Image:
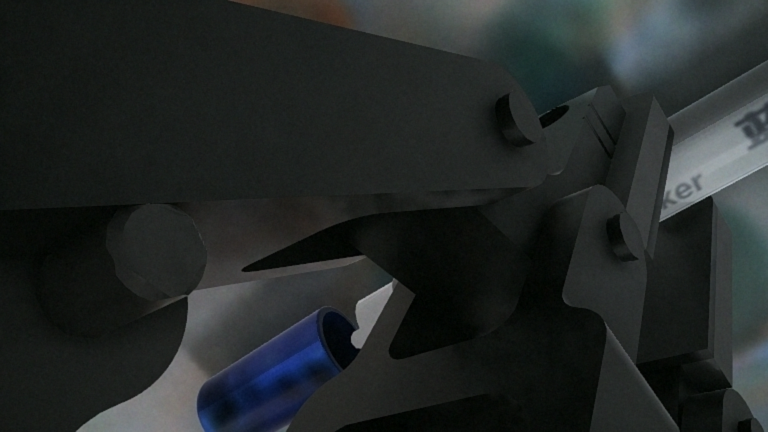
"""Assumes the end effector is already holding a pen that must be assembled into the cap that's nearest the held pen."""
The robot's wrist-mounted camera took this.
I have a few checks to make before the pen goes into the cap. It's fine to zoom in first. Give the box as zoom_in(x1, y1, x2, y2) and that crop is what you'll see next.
zoom_in(280, 280, 400, 400)
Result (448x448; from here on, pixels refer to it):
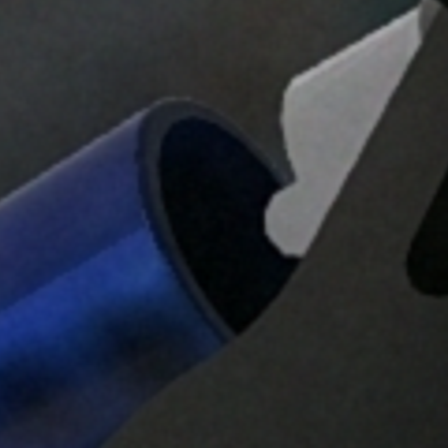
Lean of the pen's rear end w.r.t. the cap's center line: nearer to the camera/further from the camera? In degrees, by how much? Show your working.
If it were straight, the pen would be seen about 64° from end-on
It's seen about 64° from end-on
Its rear end leans 64 - 64 = 0°
=> 0 degrees
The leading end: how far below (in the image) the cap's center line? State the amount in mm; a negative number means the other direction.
0.4
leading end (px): [272, 236]
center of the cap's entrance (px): [246, 241]
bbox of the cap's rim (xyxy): [159, 116, 330, 368]
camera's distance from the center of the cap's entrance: 13.3 cm
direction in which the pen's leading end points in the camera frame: [-0.81, 0.50, 0.31]
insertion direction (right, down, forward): [-0.80, 0.51, 0.31]
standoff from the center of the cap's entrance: 1.1 mm
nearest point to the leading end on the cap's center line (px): [263, 231]
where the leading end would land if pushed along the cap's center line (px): [255, 246]
